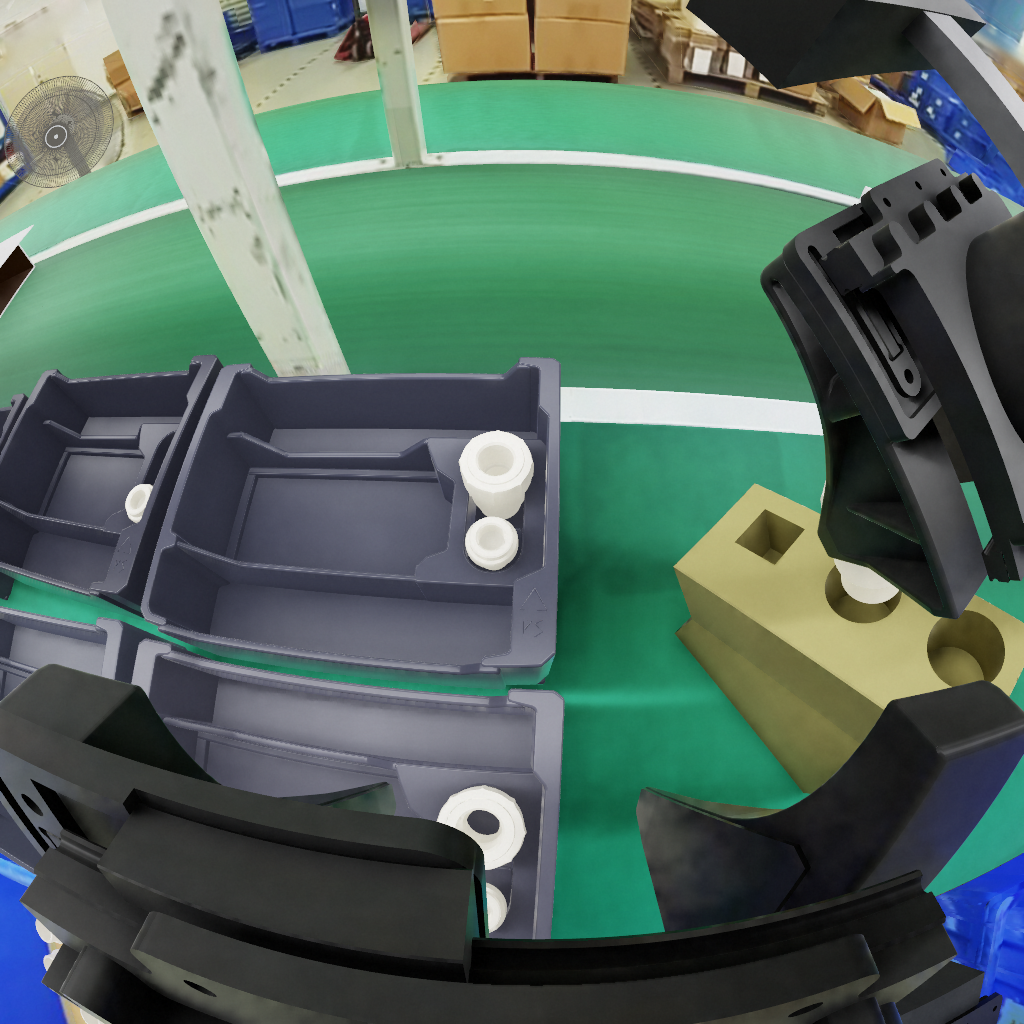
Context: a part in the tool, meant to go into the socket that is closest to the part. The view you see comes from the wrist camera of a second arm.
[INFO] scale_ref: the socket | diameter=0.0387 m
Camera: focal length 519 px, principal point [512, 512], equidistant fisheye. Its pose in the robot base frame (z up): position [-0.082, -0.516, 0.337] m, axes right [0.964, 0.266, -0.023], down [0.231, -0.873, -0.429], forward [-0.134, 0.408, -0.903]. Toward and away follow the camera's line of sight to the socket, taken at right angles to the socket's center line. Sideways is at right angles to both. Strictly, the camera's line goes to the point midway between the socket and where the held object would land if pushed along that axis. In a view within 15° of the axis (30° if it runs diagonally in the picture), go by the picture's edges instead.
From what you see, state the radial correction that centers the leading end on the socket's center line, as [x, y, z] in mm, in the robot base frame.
[-2.9, 0.5, -1.9]
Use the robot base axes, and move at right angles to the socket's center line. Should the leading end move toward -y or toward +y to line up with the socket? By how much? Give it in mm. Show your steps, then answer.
Move to the right ≈ -3.5 mm, along [0.84, -0.12, 0.53]
Move further from the camera ≈ 0.1 mm, along [0.22, 0.97, -0.13]
y: -3.5 × -0.12 + 0.1 × 0.97 = 0.5 mm
Final answer: +y, 0.5 mm
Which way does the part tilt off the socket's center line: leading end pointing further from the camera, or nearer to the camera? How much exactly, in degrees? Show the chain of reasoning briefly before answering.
If it were straight, the part would be seen about 36° from end-on
It's seen about 37° from end-on
Its back end leans 37 - 36 = 1° further from the camera, so its leading end points nearer to the camera
Final answer: Nearer, 1 degree
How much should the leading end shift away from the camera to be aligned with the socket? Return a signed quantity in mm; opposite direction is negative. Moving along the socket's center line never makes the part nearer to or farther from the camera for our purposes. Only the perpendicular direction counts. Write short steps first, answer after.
Leading end at [871, 576], socket at [863, 587]
Gap along the axis ≈ 9.1 mm
Pushed straight in, it lands at [870, 588]
Its miss has a component of 0.2 px nearer to the camera
Scale that way ≈ 1.79 px/mm
Offset = 0.2 / 1.79 = 0.1 mm
Final answer: 0.1
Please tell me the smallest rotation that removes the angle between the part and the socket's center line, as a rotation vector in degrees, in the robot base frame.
[1, 1, 0]
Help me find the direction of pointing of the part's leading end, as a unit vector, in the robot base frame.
[0.51, -0.25, -0.82]
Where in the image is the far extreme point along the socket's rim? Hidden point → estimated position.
[867, 554]
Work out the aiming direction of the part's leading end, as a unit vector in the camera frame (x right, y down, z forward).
[0.45, 0.69, 0.58]
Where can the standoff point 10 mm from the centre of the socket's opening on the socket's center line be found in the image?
[865, 574]
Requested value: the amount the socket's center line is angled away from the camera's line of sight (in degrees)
35 degrees
